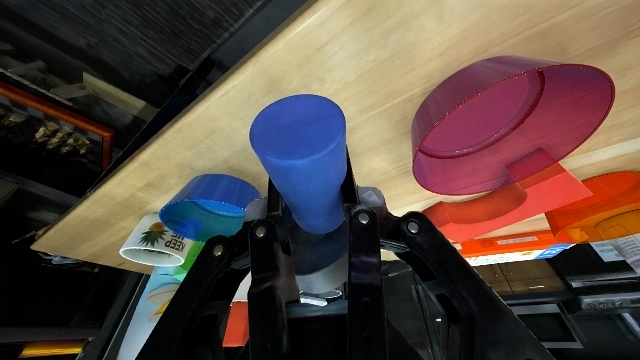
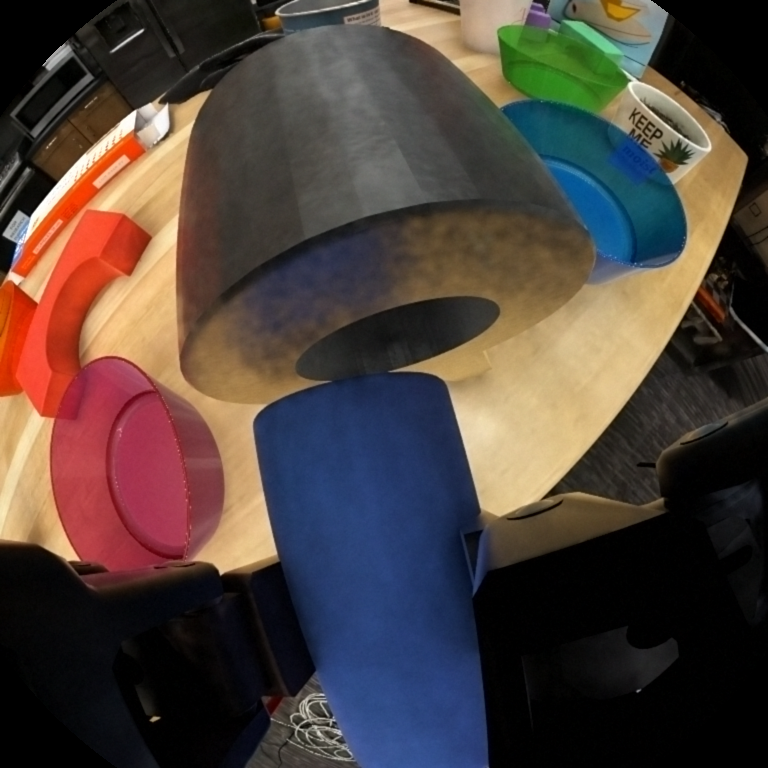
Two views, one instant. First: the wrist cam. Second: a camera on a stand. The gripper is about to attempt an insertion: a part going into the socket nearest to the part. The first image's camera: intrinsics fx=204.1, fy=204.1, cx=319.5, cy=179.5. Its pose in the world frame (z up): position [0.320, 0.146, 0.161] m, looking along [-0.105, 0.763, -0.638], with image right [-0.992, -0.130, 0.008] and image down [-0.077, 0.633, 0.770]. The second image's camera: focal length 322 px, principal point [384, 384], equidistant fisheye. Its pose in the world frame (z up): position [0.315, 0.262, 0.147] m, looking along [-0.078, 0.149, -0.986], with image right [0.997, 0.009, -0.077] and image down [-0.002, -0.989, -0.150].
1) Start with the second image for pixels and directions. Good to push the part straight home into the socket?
No. Swing the part's tail end 2° to the right and 7° away from the viewer, pivoting on its leading end. Move the part 12.3 mm to the right and 3.9 mm toward the viewer. Then slide it straight in.
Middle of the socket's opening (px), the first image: [304, 218]
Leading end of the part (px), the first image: [320, 207]
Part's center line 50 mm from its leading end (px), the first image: [307, 164]
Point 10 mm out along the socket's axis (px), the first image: [301, 211]
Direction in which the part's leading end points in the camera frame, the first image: [0.12, 0.54, 0.84]
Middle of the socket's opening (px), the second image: [400, 346]
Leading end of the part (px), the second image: [350, 407]
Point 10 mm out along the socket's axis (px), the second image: [415, 398]
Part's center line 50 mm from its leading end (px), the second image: [409, 646]
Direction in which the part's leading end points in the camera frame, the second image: [-0.23, -0.93, 0.28]
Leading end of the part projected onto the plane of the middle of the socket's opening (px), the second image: [340, 369]
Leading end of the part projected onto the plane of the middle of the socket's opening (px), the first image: [321, 213]
